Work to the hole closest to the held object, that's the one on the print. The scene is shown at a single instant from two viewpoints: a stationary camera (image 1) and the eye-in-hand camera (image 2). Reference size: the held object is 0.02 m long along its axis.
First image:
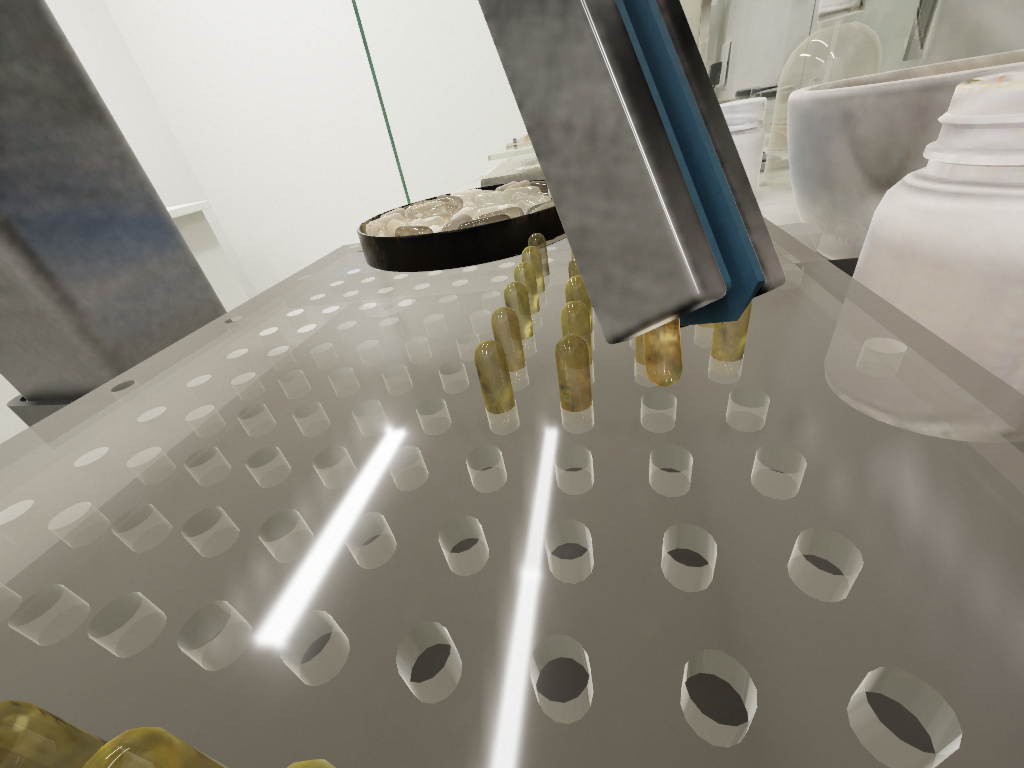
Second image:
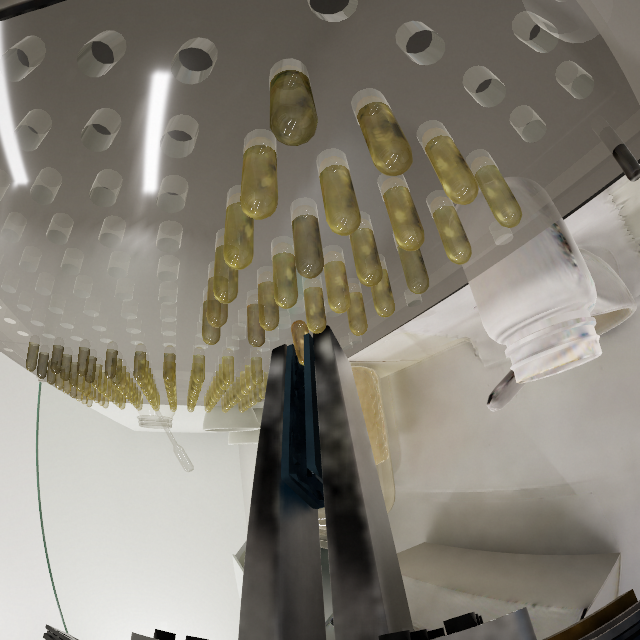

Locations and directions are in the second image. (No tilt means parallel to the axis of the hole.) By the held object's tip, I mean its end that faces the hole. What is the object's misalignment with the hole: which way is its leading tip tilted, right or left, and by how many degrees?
Left, 6 degrees
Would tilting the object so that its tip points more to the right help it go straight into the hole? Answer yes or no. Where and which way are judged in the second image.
yes
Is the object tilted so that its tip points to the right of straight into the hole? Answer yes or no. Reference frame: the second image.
no
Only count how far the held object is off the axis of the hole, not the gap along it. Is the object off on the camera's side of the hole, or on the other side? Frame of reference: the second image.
the other side
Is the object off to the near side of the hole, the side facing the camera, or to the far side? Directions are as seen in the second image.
far
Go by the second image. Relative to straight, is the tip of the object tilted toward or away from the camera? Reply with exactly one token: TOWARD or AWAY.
AWAY
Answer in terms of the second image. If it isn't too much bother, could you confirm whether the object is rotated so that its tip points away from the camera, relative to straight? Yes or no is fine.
Yes
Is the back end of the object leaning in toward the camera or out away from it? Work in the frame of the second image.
toward
